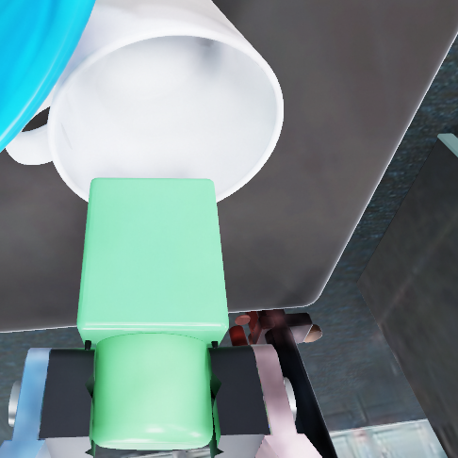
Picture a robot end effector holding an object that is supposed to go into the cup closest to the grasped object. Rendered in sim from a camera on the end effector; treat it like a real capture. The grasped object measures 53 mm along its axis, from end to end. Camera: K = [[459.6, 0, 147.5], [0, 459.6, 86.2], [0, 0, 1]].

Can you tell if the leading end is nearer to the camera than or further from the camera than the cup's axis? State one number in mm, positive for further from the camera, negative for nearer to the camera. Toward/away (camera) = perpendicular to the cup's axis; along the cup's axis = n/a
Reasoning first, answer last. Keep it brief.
Leading end at (151, 204), cup at (166, 135)
Gap along the axis ≈ 5.5 mm
Pushed straight in, it lands at (148, 190)
Its miss has a component of 49.6 px further from the camera
Scale that way ≈ 2.6 px/mm
Offset = 49.6 / 2.6 = 19.1 mm
So: 19.1

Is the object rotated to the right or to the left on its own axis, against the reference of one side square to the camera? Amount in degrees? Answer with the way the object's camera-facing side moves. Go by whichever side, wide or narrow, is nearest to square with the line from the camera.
1° right

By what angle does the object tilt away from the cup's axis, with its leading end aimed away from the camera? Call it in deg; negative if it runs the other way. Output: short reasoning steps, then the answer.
If it were straight, the object would be seen about 50° from end-on
It's seen about 63° from end-on
Its back end leans 63 - 50 = 13° further from the camera, so its leading end points nearer to the camera
So: -13

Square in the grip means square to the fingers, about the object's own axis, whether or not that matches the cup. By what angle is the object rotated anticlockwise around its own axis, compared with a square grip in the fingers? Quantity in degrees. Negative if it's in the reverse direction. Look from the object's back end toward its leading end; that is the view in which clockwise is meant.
0
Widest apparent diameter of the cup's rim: 225 px
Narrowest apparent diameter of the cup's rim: 172 px
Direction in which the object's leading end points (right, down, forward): [0.00, -0.76, 0.66]
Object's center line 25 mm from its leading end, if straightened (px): (165, 287)
